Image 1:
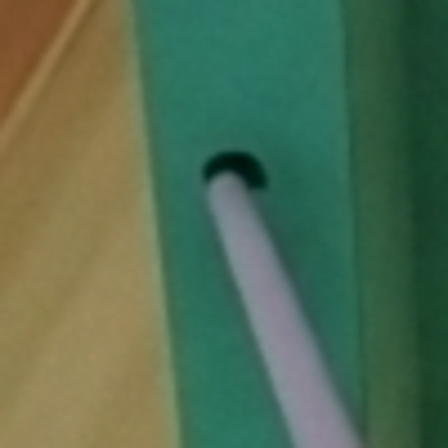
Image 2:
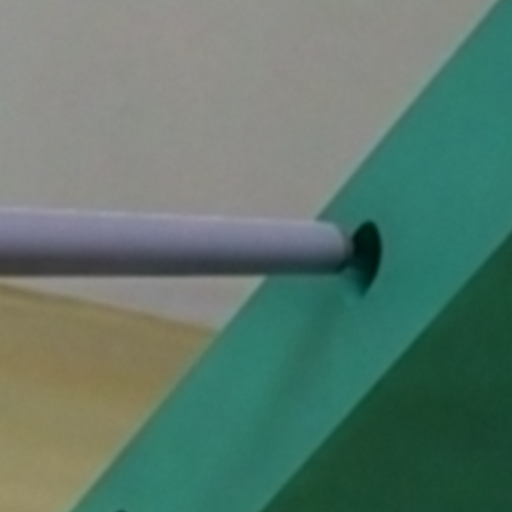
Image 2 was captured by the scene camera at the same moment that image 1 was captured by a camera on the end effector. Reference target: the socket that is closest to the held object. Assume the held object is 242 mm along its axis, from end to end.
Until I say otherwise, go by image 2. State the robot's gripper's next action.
Tilt the held object's tail end 10 degrees toward the top of the picture and 19 degrees away from the viewer, pivoting on its leading end. Then guide it straight in.
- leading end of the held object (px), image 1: (225, 189)
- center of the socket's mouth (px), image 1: (235, 179)
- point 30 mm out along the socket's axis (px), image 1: (176, 358)
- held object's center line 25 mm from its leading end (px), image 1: (272, 304)
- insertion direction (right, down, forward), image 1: [0.20, -0.67, 0.71]
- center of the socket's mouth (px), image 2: (360, 262)
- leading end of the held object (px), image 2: (337, 249)
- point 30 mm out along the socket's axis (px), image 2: (12, 167)
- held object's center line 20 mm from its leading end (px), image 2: (143, 245)
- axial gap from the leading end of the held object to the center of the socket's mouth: 2.1 mm
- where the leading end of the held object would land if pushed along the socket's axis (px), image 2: (360, 255)
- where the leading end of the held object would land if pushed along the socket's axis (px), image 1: (229, 177)
